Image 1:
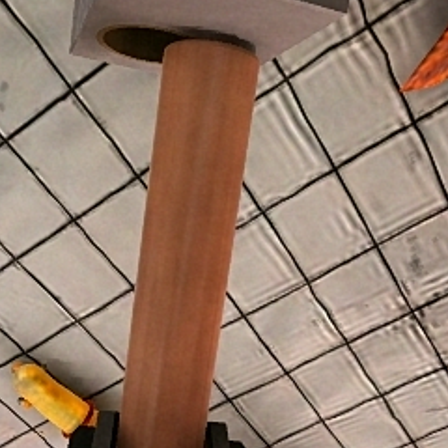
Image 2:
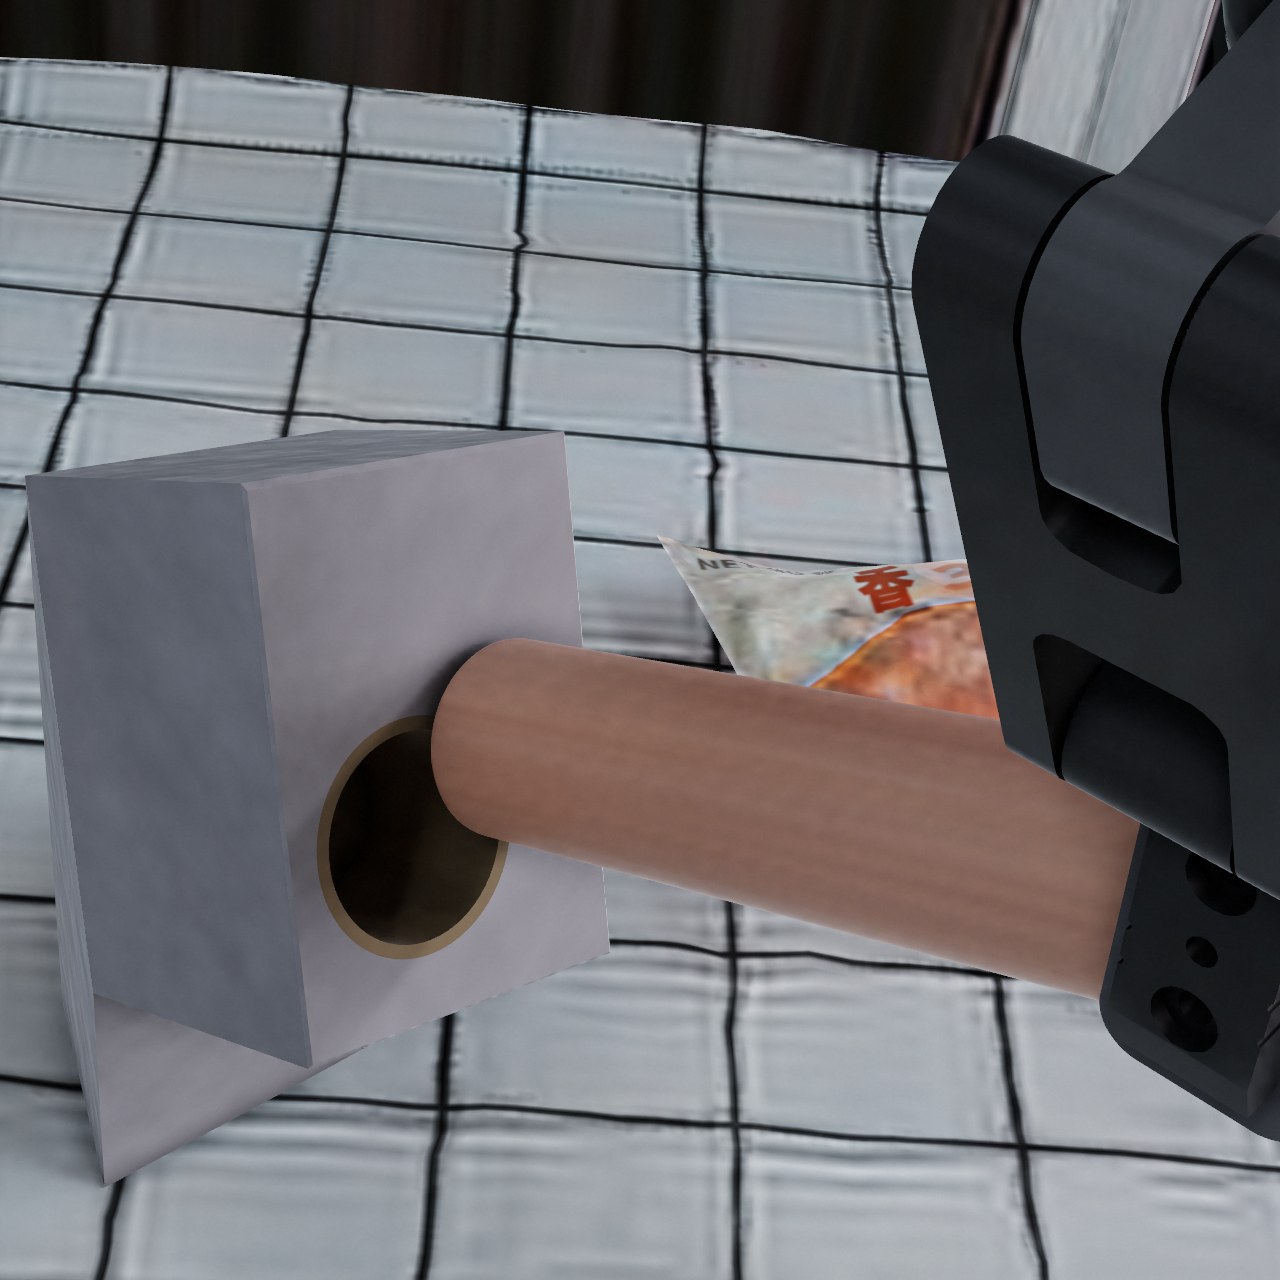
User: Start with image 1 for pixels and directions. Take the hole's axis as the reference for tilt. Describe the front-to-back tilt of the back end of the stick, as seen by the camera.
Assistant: Leaning away from the camera

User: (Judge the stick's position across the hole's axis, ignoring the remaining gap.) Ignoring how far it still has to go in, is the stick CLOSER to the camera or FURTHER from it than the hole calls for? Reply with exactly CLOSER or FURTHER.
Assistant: CLOSER

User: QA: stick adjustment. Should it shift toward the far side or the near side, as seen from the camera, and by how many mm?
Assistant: Far side, 5.9 mm

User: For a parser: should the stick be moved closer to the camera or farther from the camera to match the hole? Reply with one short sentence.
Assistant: It should be moved farther from the camera.

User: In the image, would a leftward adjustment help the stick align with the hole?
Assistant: Yes

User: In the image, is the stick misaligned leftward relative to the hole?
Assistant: No

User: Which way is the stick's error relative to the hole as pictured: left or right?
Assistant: Right
